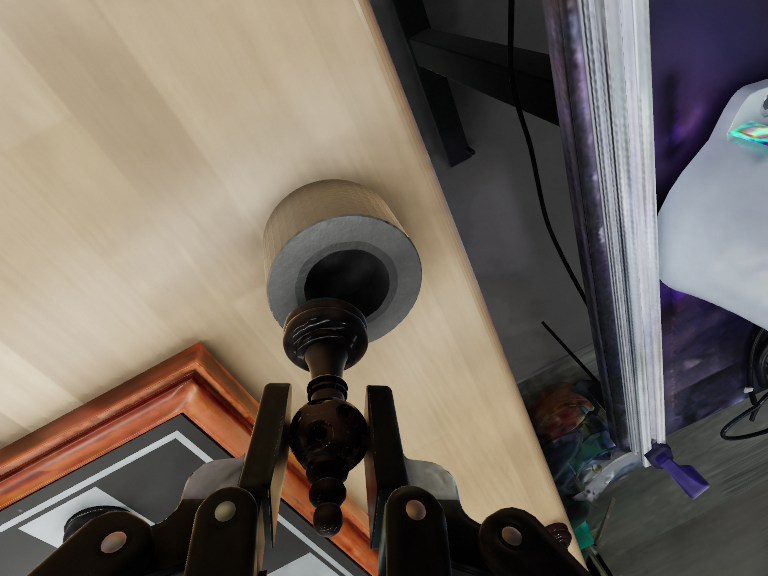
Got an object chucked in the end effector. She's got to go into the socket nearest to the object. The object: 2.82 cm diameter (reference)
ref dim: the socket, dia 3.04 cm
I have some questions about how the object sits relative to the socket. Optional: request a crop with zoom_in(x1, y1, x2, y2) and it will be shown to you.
zoom_in(90, 100, 550, 560)
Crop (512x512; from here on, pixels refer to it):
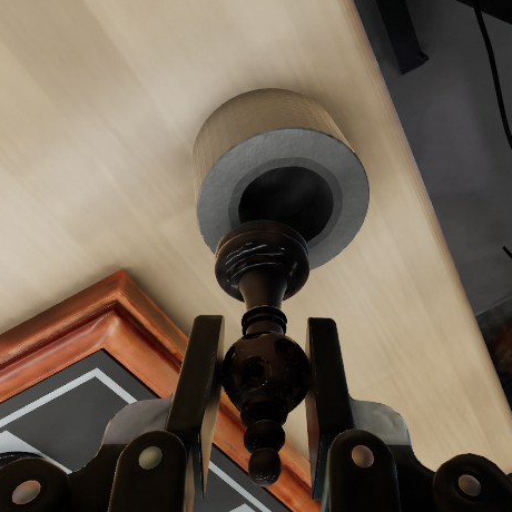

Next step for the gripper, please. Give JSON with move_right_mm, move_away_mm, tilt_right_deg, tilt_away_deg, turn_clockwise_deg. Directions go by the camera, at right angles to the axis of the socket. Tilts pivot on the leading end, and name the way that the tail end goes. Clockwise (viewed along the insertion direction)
{"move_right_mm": 11.1, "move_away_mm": -7.0, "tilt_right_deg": 9, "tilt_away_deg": -5, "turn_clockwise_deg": 0}
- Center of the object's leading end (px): [262, 253]
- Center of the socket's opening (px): [286, 209]
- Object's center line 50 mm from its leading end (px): [264, 400]
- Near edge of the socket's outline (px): [275, 167]
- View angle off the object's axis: 43 degrees
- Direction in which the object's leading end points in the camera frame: [-0.10, -0.62, 0.78]
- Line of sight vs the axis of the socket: 33 degrees
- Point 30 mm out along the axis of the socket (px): [307, 267]

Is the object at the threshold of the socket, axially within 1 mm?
No
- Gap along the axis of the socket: 9 mm
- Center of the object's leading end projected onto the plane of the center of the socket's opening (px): [258, 236]
